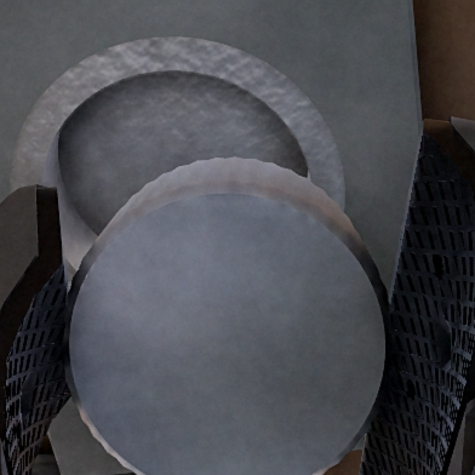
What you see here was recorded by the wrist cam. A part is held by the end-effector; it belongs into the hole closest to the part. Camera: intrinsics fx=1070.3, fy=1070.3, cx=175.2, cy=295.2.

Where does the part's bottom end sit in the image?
(230, 298)

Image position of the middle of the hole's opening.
(175, 200)

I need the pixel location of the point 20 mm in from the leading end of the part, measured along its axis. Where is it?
(226, 340)

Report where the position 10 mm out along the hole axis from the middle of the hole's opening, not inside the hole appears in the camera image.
(170, 231)

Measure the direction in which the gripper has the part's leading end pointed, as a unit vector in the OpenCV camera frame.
[0.07, -0.23, 0.97]

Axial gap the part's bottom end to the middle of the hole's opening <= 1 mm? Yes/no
No

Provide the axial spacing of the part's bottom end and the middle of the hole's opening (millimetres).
26.0 mm

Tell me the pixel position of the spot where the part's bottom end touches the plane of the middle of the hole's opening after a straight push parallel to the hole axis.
(235, 207)

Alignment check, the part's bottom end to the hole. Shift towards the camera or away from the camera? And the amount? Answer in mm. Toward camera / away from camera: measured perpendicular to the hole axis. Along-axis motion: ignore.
Towards, 0.1 mm

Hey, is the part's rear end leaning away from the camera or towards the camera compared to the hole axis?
Towards
